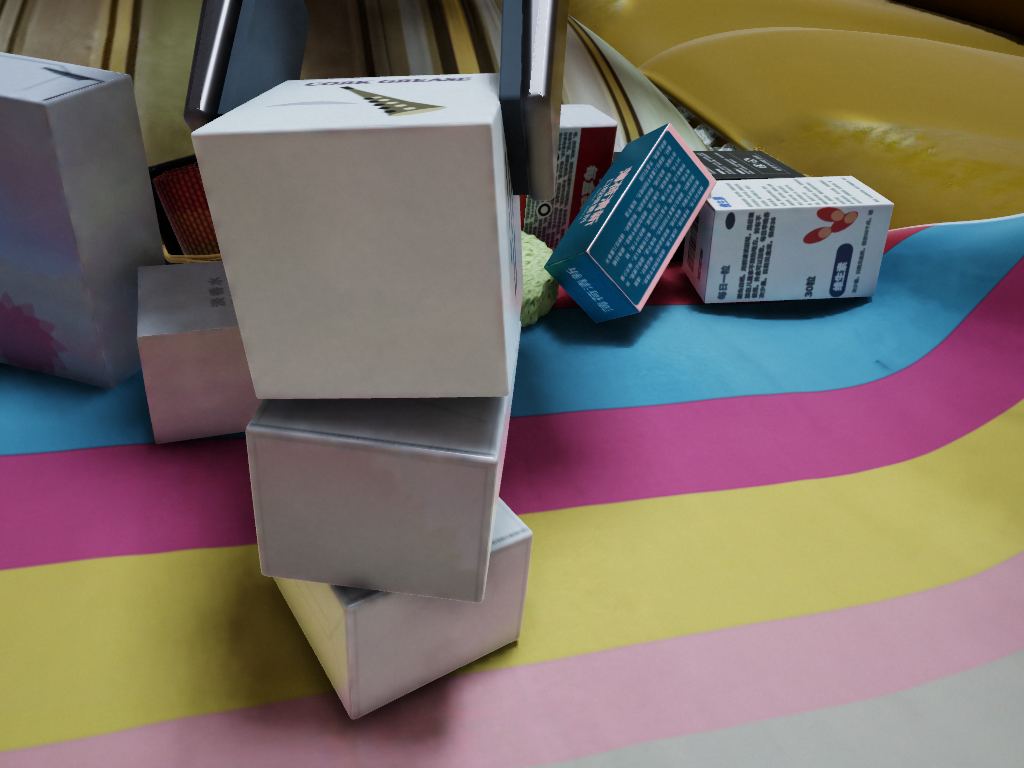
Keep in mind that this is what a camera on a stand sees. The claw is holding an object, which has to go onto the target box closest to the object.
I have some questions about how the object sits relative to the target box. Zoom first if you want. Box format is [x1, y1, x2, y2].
[70, 0, 670, 600]
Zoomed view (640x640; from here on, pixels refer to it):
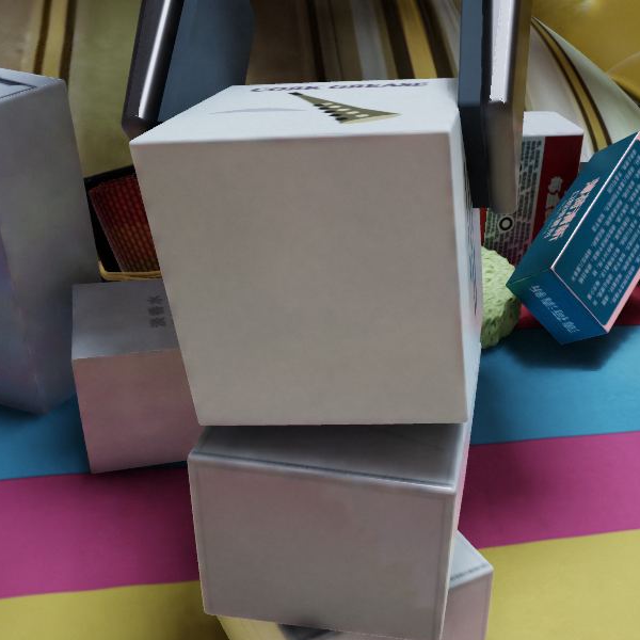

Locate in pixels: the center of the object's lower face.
(356, 362)

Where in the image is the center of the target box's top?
(352, 390)

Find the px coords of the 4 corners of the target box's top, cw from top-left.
(270, 314), (483, 338), (461, 491), (182, 457)

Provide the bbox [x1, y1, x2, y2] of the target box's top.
[182, 314, 483, 491]

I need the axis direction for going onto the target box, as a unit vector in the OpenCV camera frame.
[-0.09, 0.83, 0.55]

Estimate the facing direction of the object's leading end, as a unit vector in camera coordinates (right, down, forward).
[0.05, 0.86, 0.51]

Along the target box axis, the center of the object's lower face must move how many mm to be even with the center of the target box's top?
5.2 mm

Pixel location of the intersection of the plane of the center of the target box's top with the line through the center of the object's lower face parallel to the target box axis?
(356, 389)

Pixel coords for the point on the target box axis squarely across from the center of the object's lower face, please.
(353, 363)

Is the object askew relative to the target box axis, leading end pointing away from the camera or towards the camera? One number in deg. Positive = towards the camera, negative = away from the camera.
+4

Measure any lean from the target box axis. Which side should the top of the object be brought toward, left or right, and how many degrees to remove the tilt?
Right, 8°

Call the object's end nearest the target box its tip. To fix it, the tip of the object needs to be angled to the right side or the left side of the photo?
It needs to be angled to the left side.

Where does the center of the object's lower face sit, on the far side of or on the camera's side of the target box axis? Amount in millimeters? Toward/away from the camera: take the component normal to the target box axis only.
far side, 0.5 mm

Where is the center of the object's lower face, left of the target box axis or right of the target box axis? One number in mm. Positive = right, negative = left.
+0.5

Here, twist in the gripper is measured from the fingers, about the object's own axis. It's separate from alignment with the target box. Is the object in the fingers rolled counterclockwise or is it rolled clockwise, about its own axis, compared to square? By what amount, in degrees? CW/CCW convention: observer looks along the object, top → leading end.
0°

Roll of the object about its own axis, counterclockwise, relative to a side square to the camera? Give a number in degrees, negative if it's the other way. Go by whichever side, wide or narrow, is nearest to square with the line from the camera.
-14
